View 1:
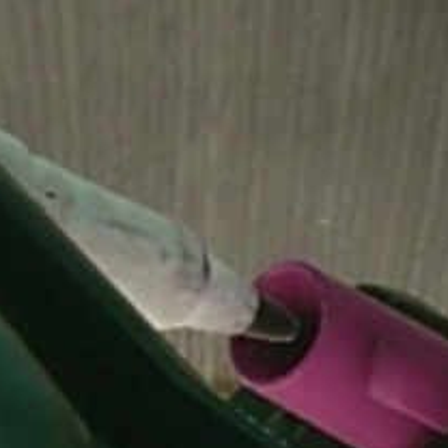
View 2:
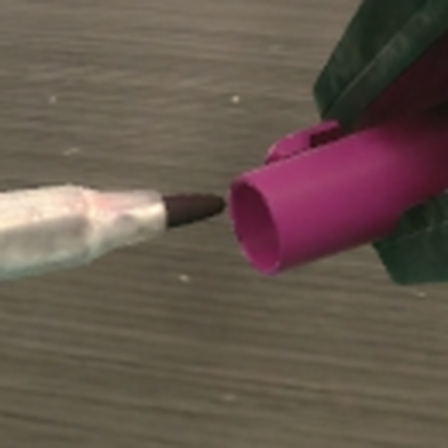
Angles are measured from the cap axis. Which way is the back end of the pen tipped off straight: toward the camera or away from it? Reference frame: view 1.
The back end is tipped toward the camera.
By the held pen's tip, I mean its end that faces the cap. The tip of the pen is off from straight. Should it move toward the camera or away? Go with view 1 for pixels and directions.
toward
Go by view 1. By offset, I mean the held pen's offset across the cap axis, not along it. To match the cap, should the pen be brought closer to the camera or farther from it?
Farther
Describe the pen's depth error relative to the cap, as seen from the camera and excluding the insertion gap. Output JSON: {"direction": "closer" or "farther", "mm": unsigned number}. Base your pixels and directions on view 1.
{"direction": "closer", "mm": 3.5}
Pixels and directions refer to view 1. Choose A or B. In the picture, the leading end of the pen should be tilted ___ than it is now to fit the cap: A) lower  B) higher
A
